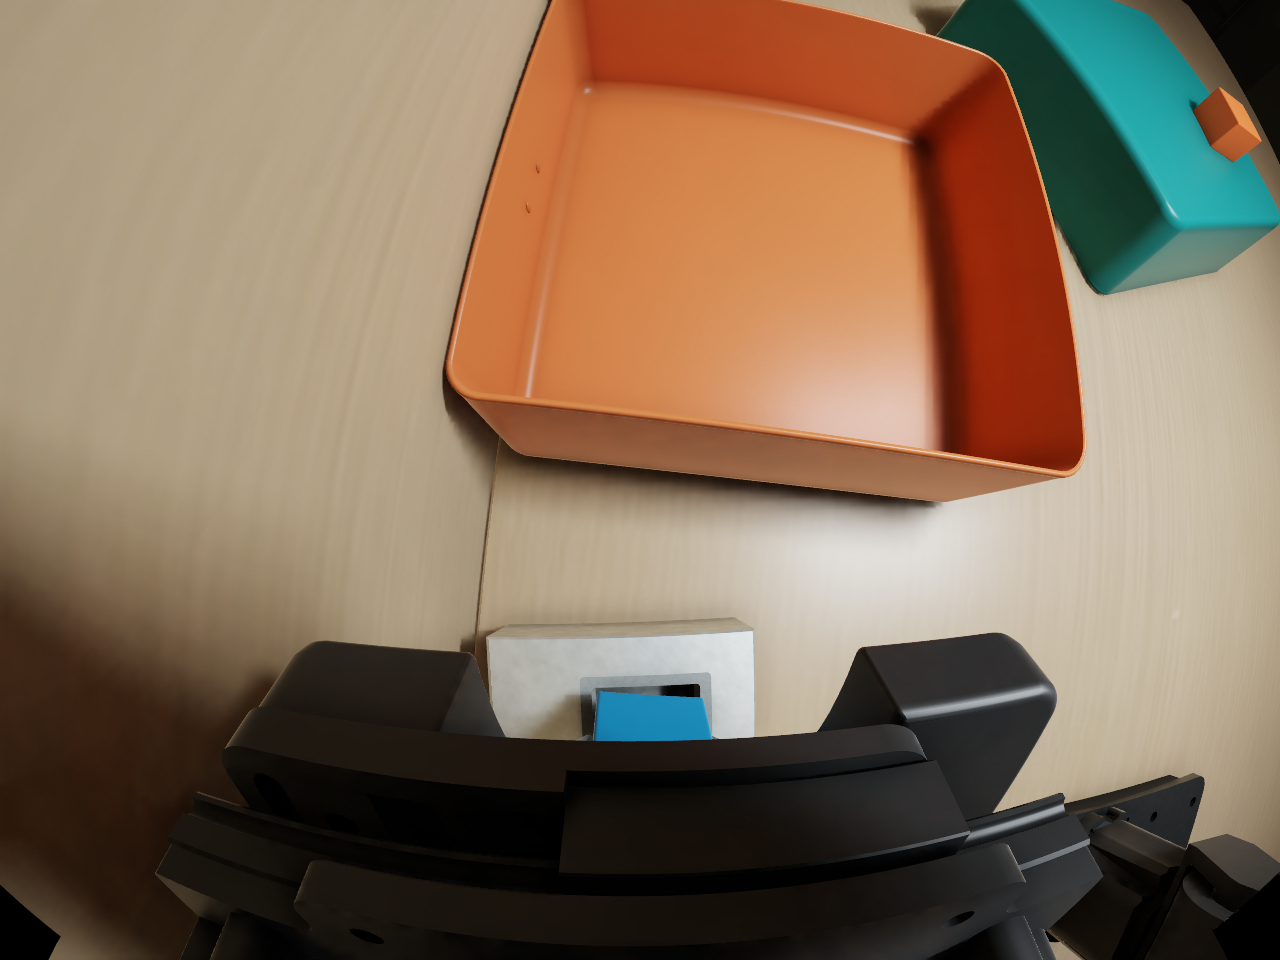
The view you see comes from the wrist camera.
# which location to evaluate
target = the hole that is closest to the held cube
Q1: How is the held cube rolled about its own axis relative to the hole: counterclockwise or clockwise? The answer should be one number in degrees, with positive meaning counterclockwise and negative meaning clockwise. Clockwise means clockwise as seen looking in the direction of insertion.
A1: -7
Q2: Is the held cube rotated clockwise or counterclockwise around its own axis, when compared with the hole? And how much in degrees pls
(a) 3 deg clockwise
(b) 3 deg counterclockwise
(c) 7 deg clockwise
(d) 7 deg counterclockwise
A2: c
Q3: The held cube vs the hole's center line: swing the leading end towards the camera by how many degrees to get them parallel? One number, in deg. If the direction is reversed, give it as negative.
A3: -17
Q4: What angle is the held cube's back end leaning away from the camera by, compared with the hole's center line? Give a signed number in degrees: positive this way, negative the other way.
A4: 17
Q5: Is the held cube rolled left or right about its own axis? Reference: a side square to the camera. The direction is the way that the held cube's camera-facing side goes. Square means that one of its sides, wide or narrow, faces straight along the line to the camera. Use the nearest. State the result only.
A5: right
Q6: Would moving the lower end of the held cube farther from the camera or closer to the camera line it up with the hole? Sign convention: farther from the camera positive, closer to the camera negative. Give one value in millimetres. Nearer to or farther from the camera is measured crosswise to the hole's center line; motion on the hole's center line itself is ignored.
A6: 3.0
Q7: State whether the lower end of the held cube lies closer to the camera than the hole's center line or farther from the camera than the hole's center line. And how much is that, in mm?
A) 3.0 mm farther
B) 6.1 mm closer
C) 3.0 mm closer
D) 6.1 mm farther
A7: C
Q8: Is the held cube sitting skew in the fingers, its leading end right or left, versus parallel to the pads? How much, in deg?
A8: Unclear from this view: somewhere between 17 deg left and 11 deg right. A closer look or another angle would help.
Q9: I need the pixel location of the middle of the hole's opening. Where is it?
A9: (647, 736)
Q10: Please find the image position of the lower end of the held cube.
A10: (645, 735)
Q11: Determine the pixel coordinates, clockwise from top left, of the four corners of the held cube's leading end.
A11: (597, 689), (703, 696), (690, 775), (591, 770)
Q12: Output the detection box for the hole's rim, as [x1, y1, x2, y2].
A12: [591, 683, 702, 785]
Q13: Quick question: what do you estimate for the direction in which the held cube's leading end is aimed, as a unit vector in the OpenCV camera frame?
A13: [-0.02, -0.17, 0.99]
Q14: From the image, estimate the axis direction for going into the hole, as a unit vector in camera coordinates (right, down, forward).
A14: [-0.02, 0.13, 0.99]
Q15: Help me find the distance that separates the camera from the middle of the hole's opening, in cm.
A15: 17.9 cm
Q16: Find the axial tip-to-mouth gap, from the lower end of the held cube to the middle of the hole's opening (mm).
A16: 8.3 mm
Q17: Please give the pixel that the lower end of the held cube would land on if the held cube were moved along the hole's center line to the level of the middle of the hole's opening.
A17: (645, 727)
